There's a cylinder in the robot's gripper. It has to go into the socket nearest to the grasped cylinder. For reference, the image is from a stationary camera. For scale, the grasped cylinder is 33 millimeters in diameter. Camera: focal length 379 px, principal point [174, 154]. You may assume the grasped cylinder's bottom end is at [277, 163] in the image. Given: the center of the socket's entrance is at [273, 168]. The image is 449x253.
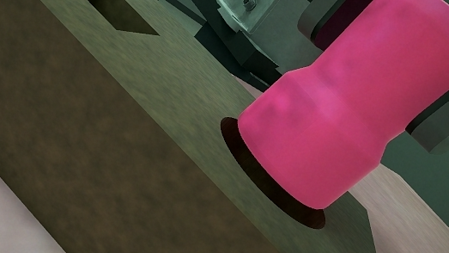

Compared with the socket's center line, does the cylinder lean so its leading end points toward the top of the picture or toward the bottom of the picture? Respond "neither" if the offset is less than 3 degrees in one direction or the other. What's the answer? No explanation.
neither
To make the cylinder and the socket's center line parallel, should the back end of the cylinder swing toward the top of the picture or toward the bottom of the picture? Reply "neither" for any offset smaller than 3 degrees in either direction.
neither
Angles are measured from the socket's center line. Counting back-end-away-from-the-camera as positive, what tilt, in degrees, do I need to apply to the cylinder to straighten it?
-2 degrees
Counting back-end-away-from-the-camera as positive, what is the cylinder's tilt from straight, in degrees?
2 degrees
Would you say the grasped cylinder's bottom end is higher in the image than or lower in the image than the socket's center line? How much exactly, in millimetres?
0.5 mm higher
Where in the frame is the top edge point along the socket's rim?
[225, 117]
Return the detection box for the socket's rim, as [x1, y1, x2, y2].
[220, 117, 325, 229]
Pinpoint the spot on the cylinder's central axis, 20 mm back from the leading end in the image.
[337, 111]
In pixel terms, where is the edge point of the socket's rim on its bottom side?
[325, 224]
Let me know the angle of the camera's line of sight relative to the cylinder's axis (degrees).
77
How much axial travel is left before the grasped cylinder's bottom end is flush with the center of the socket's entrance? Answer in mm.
1.7 mm
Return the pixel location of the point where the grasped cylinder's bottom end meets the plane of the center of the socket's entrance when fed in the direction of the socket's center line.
[272, 167]
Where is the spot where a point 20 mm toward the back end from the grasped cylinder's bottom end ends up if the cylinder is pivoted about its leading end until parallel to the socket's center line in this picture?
[337, 111]
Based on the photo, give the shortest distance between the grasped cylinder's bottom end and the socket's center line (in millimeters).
0.6
